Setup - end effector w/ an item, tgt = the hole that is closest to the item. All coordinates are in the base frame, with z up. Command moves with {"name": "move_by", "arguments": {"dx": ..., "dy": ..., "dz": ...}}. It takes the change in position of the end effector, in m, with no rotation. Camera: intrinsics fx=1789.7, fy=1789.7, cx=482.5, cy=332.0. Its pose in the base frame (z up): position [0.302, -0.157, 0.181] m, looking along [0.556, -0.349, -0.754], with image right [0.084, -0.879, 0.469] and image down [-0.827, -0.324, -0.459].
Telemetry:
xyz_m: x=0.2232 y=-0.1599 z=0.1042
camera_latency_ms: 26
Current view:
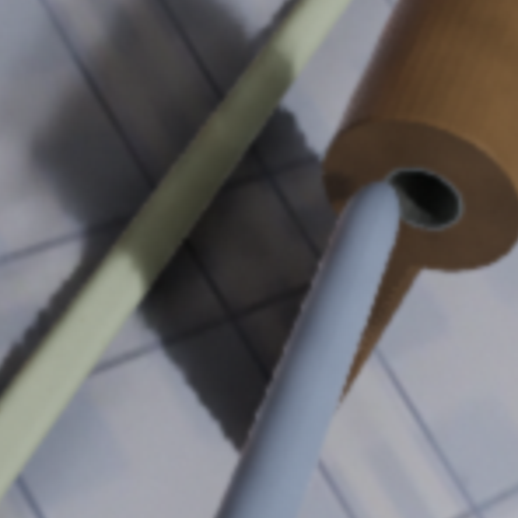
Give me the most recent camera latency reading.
26 ms

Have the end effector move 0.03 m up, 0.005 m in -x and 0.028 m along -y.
{"name": "move_by", "arguments": {"dx": -0.0050, "dy": -0.0280, "dz": 0.0300}}

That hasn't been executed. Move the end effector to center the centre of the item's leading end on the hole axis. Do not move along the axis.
{"name": "move_by", "arguments": {"dx": -0.0008, "dy": -0.0039, "dz": -0.0009}}
